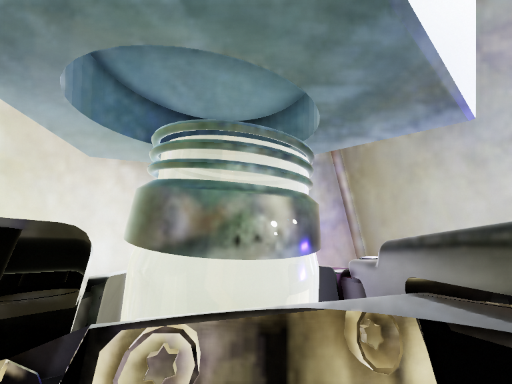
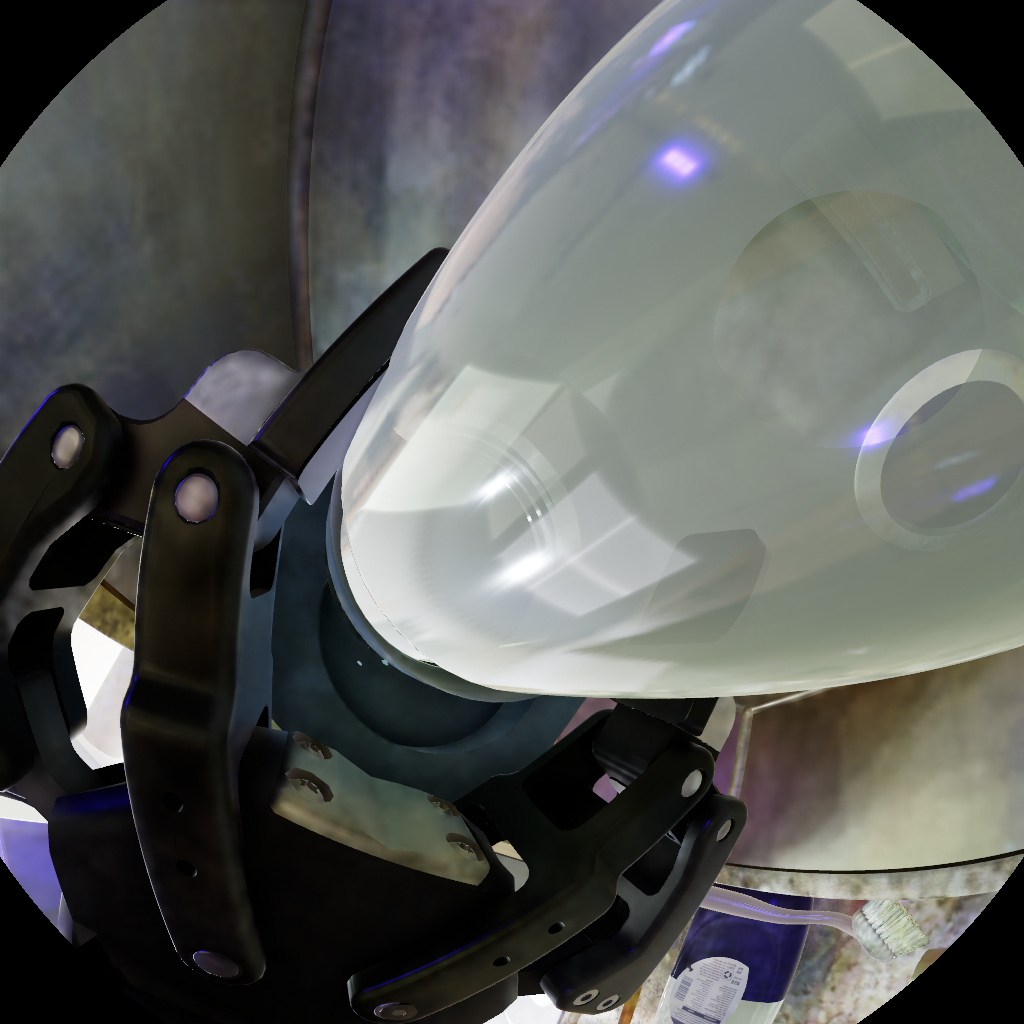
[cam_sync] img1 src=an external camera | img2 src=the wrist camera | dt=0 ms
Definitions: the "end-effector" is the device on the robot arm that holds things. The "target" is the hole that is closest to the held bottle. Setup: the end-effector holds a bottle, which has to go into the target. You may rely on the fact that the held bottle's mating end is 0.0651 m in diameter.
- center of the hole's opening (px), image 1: (212, 131)
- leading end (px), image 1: (237, 156)
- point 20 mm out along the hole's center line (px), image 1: (210, 192)
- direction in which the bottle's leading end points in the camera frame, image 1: [0.08, -0.99, 0.10]
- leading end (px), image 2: (441, 559)
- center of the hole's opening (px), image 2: (444, 628)
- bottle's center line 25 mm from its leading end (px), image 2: (487, 535)
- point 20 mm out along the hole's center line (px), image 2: (477, 614)
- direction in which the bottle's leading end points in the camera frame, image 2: [-0.53, 0.30, 0.79]
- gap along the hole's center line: 0.4 cm
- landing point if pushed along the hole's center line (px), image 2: (436, 563)
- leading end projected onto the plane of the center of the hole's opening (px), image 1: (237, 146)

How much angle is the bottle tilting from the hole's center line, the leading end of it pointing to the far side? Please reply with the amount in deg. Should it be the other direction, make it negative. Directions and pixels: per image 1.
4

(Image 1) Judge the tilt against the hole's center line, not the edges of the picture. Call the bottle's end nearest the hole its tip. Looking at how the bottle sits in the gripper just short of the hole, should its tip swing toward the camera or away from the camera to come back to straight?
Its tip should swing 4° toward the camera.

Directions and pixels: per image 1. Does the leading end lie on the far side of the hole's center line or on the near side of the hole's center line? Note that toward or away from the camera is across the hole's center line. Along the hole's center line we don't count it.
far side

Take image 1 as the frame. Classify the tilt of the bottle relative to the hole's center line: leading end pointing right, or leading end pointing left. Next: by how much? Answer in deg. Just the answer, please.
4° right

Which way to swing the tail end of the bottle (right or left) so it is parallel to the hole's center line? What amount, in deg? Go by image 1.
4° right
